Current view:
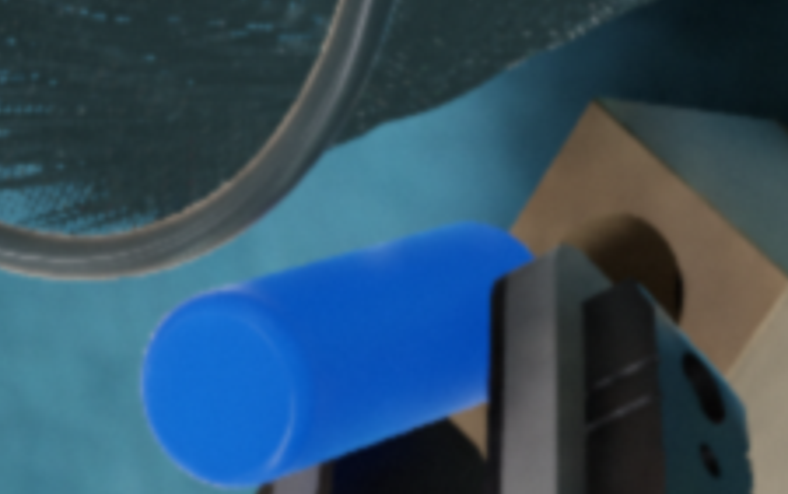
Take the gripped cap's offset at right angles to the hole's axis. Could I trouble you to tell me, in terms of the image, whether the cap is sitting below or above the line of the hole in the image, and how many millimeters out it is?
Below, 1.3 mm
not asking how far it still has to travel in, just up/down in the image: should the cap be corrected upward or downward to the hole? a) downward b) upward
b
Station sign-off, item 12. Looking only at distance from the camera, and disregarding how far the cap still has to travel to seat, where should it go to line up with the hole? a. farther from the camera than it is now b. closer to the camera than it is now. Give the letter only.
a
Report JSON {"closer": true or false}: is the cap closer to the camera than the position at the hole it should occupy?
{"closer": true}
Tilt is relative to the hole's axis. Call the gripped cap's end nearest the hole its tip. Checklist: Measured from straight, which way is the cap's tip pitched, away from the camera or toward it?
The tip is pitched 13° away from the camera.
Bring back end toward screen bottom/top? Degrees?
Toward screen top, 7°
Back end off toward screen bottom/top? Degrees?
Toward screen bottom, 7°
